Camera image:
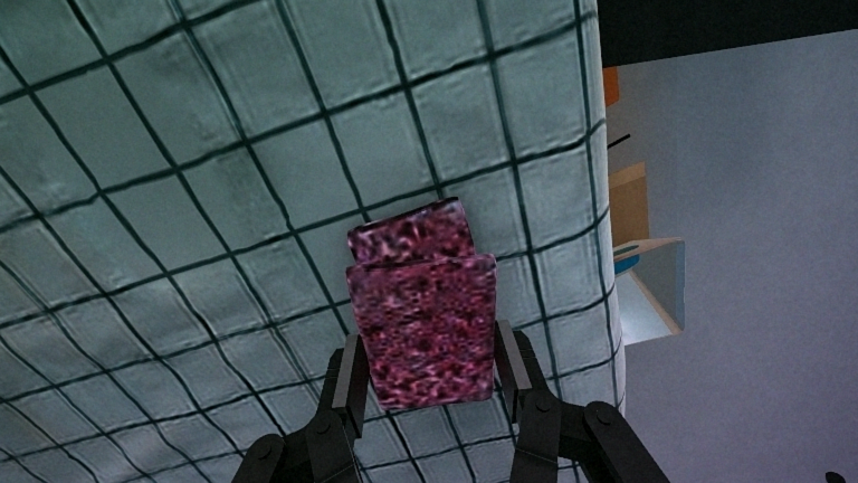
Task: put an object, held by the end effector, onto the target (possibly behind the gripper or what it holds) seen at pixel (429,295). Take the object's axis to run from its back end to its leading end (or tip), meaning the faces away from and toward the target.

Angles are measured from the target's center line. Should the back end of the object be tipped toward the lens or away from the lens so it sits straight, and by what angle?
Toward the lens, 8°
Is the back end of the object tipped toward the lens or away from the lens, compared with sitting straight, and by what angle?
Away from the lens, 8°
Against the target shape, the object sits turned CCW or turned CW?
CW
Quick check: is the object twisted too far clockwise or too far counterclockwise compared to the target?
clockwise
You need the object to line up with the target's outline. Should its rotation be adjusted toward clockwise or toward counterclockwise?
It should be adjusted toward counterclockwise.
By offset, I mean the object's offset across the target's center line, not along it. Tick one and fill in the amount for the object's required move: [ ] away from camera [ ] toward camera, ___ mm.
Toward camera, 6 mm
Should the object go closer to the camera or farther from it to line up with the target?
Closer
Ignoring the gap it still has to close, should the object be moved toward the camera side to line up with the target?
Yes
